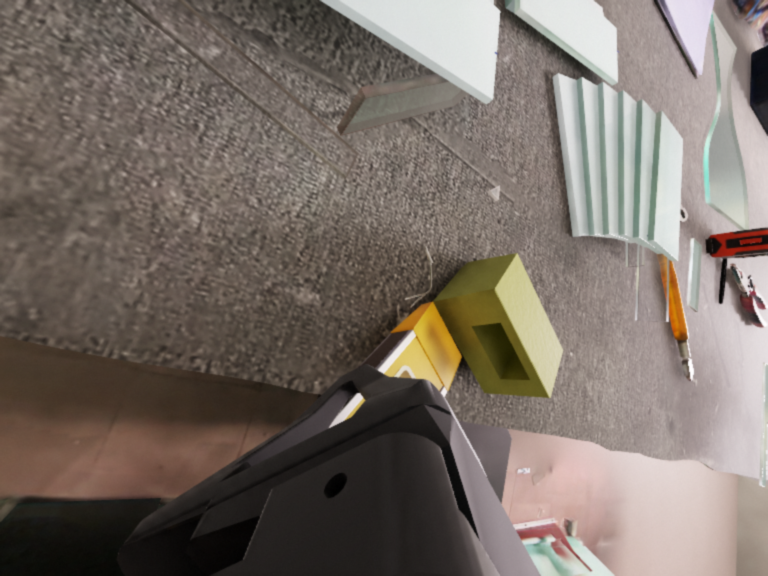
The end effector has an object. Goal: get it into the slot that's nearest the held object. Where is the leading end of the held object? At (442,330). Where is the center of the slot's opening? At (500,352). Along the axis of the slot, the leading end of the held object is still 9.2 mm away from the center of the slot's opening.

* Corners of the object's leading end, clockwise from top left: (422,303), (433,301), (462,356), (451,357)
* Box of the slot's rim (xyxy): [471, 322, 530, 380]
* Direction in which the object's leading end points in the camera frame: [0.56, -0.45, 0.69]
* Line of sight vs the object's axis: 44.1 degrees
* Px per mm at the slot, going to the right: 1.9
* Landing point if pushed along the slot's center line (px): (448,321)
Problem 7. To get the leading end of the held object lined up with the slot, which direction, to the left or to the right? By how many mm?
Right, 34.1 mm
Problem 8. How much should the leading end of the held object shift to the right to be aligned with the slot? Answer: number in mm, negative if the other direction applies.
+34.1
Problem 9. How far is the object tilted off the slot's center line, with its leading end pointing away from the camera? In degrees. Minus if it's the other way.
+4.4
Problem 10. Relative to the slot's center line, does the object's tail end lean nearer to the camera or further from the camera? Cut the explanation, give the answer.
Nearer
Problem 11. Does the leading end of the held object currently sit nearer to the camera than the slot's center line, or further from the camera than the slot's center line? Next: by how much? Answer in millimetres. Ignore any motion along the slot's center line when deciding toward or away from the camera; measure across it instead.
Nearer, 0.7 mm
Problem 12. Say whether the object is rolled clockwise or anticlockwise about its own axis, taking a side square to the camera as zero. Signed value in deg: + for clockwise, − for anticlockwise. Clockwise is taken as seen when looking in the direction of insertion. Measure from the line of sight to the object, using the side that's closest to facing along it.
+33.7
